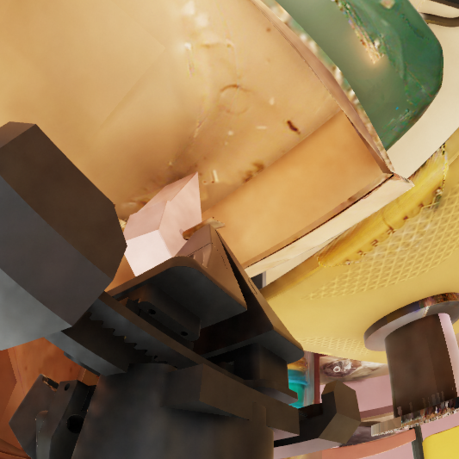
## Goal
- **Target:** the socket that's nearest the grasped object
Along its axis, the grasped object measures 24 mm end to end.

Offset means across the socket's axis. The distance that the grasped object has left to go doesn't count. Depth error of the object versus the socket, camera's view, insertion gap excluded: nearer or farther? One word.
nearer
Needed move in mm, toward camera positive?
-2.7 mm
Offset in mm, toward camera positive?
2.7 mm
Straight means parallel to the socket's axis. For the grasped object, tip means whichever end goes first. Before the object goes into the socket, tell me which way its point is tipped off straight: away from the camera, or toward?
Toward
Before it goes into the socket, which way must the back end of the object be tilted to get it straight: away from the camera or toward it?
The back end must be tilted 12° toward the camera.
